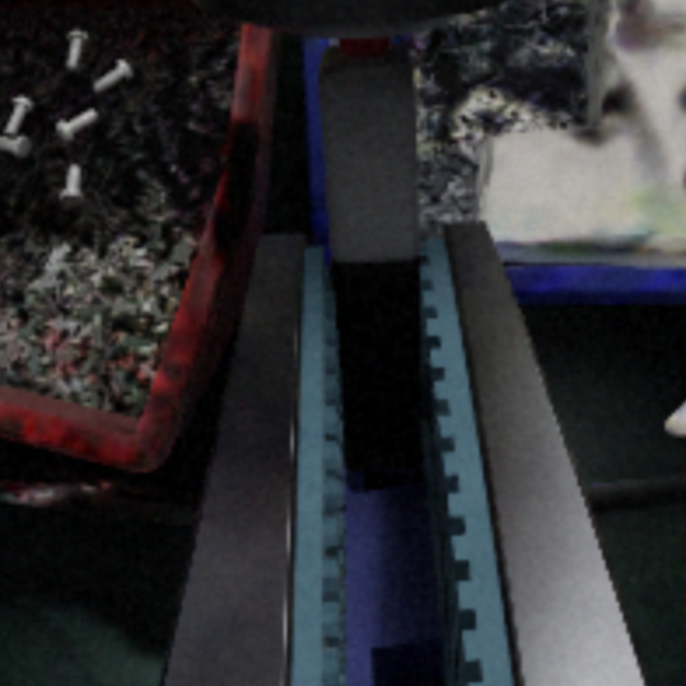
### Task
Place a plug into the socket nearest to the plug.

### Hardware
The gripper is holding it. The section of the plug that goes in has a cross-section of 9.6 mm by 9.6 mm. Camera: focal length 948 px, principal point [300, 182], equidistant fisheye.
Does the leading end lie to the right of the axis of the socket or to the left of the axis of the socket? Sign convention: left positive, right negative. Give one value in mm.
0.7
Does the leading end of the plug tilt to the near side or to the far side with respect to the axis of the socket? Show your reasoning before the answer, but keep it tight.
If it were straight, the plug would be seen about 36° from end-on
It's seen about 50° from end-on
Its rear end leans 50 - 36 = 14° to the far side, so its leading end points to the near side
Answer: near side
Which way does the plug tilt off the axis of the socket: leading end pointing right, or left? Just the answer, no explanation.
left
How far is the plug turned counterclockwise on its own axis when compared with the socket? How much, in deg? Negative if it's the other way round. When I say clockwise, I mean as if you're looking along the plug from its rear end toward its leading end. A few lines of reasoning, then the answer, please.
Across its leading end, its midline runs from [344, 450] to [423, 448]
Matched to the socket, that would run from [344, 451] to [423, 447]
So it's rolled about 2° clockwise
Answer: -2
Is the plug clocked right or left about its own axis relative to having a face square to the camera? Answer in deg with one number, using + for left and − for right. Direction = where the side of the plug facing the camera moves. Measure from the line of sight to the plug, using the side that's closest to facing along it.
1
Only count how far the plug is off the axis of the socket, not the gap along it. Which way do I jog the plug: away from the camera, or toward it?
away
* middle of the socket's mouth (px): [389, 450]
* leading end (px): [383, 449]
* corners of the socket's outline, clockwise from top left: [343, 422], [429, 407], [439, 479], [347, 494]
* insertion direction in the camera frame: [0.24, 0.76, 0.60]
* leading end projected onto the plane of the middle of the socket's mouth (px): [388, 465]
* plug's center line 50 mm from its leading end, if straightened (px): [276, 115]
